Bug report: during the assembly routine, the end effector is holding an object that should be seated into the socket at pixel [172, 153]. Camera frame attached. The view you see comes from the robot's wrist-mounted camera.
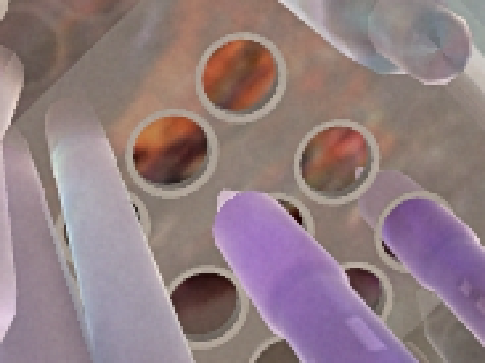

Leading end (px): (223, 194)
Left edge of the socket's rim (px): (132, 157)
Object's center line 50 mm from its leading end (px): (320, 316)
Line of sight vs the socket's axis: 20.4°
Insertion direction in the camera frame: [-0.32, -0.28, 0.90]
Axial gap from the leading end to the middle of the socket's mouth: 1.4 mm
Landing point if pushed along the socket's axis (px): (221, 191)
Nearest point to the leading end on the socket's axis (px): (174, 156)
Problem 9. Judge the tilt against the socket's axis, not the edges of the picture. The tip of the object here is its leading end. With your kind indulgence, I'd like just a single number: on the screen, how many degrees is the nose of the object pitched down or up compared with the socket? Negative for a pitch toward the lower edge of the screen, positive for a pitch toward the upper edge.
-2.3°
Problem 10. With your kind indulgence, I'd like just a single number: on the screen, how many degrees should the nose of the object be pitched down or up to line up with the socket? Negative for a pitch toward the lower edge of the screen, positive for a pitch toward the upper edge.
+2.3°
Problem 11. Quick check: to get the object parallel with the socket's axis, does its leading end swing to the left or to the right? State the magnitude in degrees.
Right, 0.9°
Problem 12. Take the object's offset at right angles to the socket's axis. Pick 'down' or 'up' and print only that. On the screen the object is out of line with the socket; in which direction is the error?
down
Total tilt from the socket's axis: 2.5°
